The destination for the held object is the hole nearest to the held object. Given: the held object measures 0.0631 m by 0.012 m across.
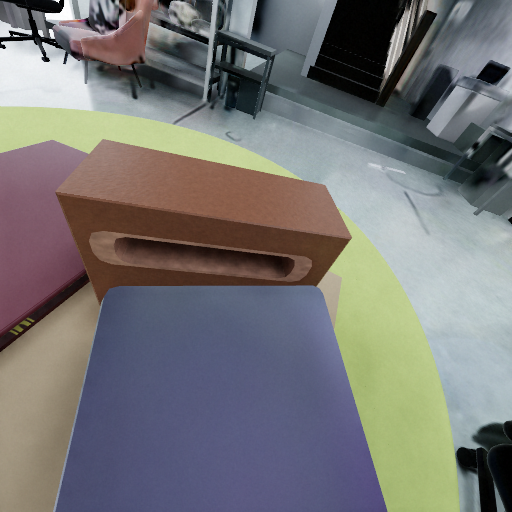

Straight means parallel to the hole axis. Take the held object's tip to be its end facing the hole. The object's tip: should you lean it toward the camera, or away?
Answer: away
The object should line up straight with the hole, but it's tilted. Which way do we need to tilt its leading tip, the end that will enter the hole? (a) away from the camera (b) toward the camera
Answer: a
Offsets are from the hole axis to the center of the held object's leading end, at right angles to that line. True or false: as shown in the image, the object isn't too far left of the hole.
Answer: True
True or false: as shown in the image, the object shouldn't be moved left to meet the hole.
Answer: False
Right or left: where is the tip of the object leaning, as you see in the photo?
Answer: left
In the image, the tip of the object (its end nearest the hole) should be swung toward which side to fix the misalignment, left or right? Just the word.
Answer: right
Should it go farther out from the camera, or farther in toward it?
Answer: Farther out from the camera, 5.9 mm.
